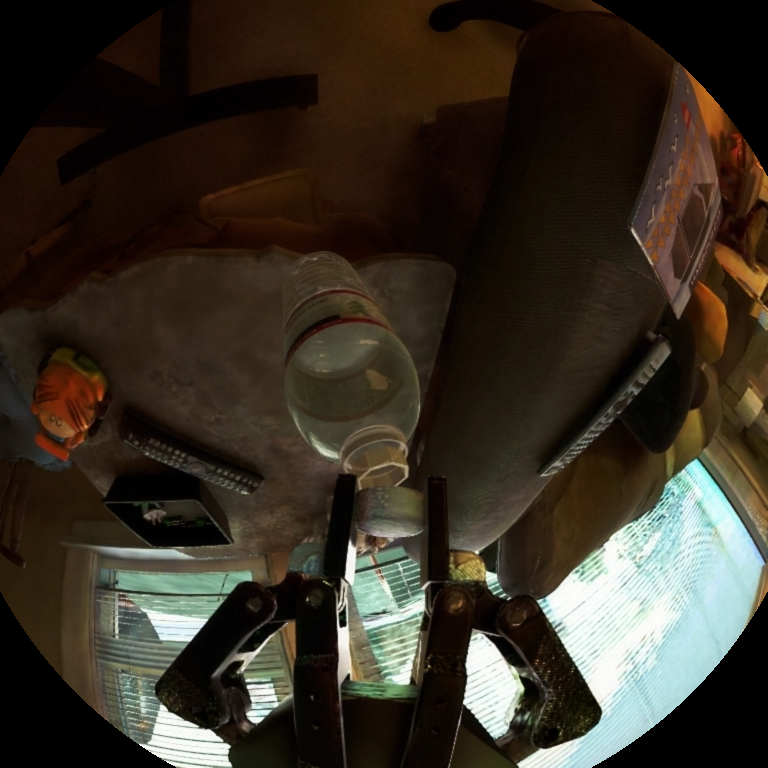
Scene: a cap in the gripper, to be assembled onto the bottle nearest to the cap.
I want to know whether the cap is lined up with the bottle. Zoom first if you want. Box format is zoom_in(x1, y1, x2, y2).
zoom_in(340, 450, 450, 560)
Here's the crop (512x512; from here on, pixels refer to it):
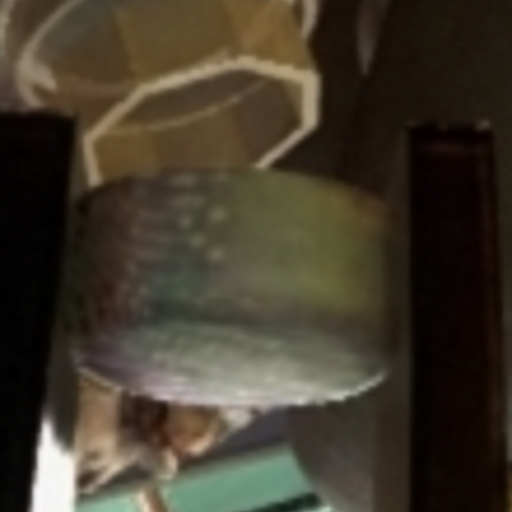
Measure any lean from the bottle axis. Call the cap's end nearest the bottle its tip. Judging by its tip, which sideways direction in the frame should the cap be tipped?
Left
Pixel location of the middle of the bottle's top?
[200, 135]
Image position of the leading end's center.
[234, 236]
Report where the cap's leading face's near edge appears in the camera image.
[207, 163]
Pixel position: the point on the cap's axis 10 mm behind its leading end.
[228, 356]
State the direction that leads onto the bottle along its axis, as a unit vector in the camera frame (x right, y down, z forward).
[-0.29, -0.64, 0.71]
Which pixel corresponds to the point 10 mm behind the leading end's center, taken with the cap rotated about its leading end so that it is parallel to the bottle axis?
[274, 348]
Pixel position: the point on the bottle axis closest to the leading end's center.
[234, 231]
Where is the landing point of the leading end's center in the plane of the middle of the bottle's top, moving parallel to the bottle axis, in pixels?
[200, 141]
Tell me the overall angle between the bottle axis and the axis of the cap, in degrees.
20 degrees
